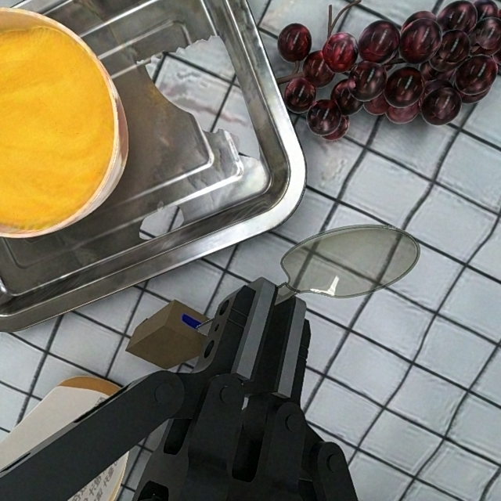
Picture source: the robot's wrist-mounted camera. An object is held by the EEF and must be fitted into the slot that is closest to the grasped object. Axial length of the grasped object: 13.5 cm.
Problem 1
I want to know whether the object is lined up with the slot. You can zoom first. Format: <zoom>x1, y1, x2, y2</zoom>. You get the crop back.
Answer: <zoom>140, 270, 240, 370</zoom>
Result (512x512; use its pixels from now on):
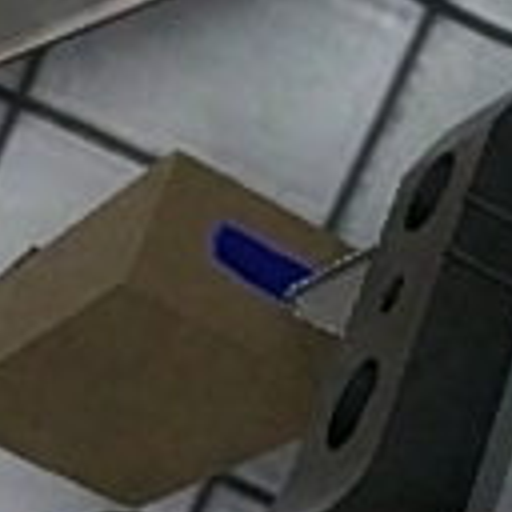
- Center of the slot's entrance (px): (269, 270)
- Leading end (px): (315, 321)
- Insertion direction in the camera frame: [-0.60, 0.43, 0.68]
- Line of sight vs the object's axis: 25°
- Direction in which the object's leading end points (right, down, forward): [-0.49, 0.38, 0.78]
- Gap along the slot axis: 0.7 mm
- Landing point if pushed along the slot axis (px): (312, 322)
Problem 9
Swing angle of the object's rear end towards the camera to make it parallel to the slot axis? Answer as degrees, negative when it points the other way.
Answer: -9
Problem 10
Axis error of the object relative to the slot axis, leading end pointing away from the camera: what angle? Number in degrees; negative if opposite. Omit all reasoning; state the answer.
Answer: 9
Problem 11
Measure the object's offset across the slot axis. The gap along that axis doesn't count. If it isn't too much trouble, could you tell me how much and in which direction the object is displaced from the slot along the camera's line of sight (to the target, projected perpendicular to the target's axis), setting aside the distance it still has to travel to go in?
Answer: 1.8 mm away from the camera
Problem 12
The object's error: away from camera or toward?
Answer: Away from the camera.
